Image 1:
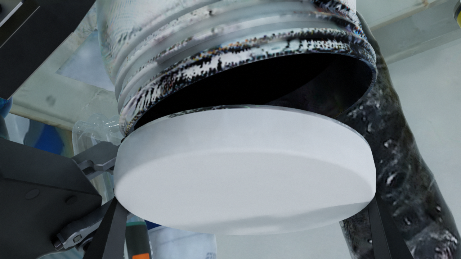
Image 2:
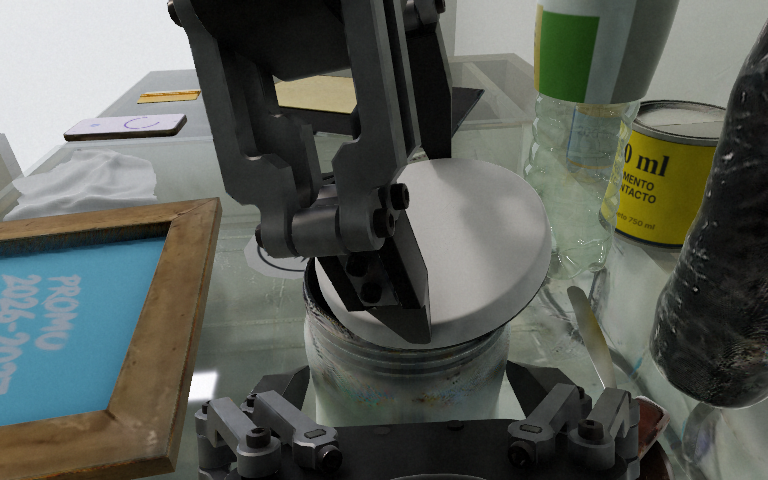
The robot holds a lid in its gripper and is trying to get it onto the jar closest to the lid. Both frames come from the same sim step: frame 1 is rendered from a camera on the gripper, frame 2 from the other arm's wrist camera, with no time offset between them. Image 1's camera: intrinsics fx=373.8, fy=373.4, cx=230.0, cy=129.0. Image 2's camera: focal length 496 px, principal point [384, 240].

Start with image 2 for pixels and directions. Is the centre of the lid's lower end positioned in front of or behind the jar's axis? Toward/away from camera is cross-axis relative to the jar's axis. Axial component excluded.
In front

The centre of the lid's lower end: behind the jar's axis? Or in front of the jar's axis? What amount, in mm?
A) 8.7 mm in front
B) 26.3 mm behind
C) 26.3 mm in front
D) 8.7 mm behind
A

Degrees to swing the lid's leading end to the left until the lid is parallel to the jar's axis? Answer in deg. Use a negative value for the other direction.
+13

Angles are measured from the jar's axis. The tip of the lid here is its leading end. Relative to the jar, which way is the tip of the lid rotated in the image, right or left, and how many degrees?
Right, 13 degrees

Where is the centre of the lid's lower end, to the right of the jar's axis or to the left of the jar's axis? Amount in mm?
Right, 9.8 mm

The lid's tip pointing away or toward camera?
away

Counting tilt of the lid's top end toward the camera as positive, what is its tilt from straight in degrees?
12°
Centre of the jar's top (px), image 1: [252, 120]
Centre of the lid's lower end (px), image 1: [243, 171]
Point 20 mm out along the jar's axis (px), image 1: [268, 176]
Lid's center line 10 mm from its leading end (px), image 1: [243, 198]
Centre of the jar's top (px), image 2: [406, 267]
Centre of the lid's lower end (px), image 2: [431, 251]
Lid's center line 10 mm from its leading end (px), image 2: [426, 233]
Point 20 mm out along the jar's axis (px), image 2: [406, 225]
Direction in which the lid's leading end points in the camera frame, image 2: [0.26, 0.69, 0.67]
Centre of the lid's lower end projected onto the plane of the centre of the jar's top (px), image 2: [430, 280]
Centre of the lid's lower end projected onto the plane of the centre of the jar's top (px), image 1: [233, 135]
